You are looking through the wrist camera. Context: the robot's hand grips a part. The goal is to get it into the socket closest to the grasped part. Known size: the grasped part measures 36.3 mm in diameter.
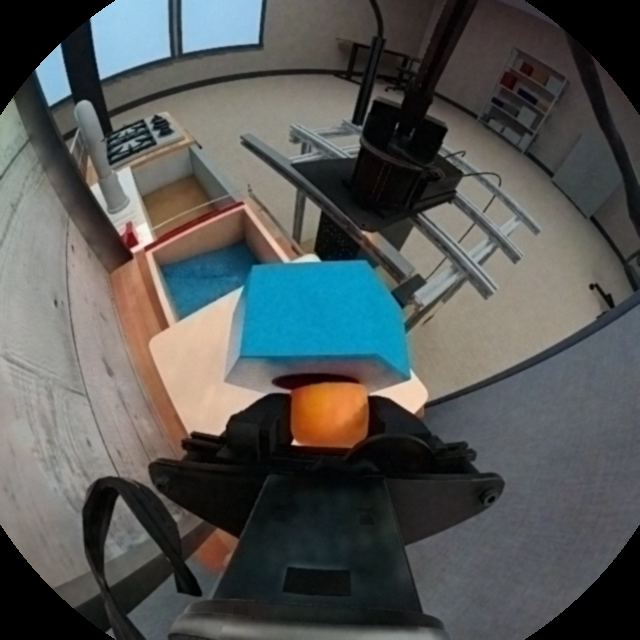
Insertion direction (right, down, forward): [0.00, -0.89, 0.45]
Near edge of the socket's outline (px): (314, 374)

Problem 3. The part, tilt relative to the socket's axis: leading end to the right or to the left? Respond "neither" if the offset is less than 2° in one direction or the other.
Left
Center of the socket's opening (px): (315, 384)
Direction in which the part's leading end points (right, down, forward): [-0.06, -0.89, 0.44]
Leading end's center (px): (327, 388)
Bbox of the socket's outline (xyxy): [275, 374, 354, 391]
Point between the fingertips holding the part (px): (329, 418)
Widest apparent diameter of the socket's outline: 79 px
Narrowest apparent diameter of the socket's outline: 18 px

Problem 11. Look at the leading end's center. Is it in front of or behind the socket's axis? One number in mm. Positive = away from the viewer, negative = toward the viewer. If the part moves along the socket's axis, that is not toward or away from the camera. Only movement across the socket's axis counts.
+1.8
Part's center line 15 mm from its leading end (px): (330, 419)
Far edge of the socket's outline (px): (316, 391)
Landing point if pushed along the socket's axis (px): (327, 384)

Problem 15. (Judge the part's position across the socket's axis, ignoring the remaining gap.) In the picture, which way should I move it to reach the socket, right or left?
left

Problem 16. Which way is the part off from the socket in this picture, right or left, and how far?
Right, 5.9 mm
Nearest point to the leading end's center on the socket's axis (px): (315, 387)
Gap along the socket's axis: 1.5 mm
